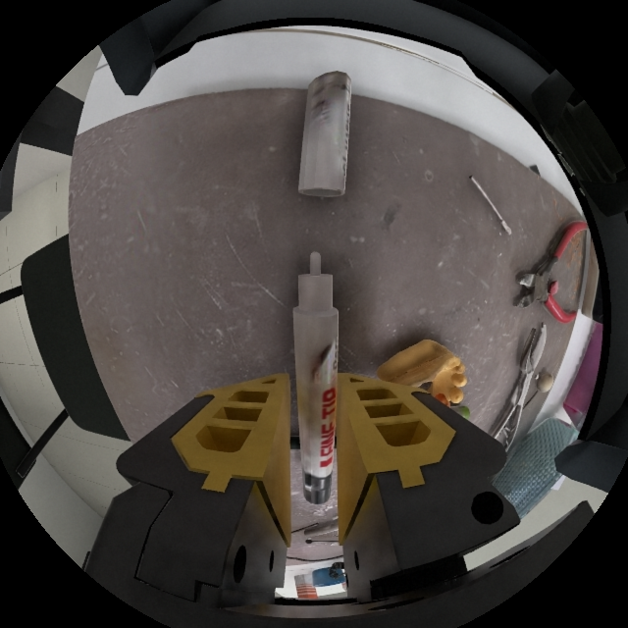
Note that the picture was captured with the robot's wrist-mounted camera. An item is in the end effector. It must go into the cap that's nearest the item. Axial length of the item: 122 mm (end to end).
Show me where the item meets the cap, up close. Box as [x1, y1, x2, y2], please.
[220, 160, 440, 380]
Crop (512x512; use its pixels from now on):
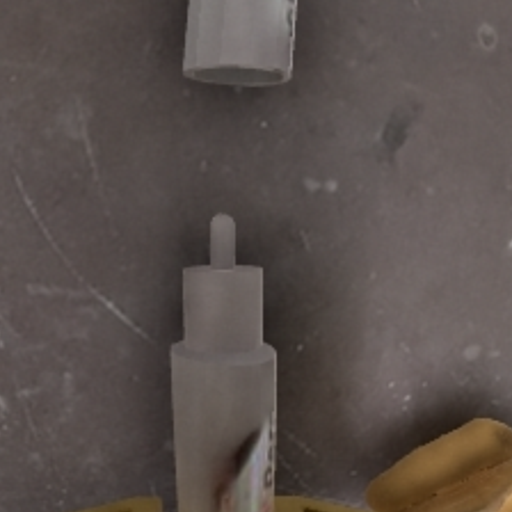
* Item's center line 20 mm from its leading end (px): (223, 356)
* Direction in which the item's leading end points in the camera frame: [-0.01, -0.97, -0.25]
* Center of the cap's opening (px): (236, 75)
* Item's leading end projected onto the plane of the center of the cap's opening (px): (234, 71)
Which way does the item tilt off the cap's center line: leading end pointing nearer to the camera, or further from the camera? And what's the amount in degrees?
4.1 degrees further
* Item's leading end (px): (222, 213)
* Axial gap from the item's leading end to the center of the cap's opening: 19.8 mm
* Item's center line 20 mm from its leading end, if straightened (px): (210, 352)
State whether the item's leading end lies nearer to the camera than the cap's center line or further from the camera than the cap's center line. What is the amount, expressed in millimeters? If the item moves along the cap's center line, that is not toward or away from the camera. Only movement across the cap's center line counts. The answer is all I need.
2.9 mm nearer
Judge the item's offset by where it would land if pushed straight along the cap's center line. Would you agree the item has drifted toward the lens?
Yes
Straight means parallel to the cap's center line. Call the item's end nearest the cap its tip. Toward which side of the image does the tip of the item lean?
Left
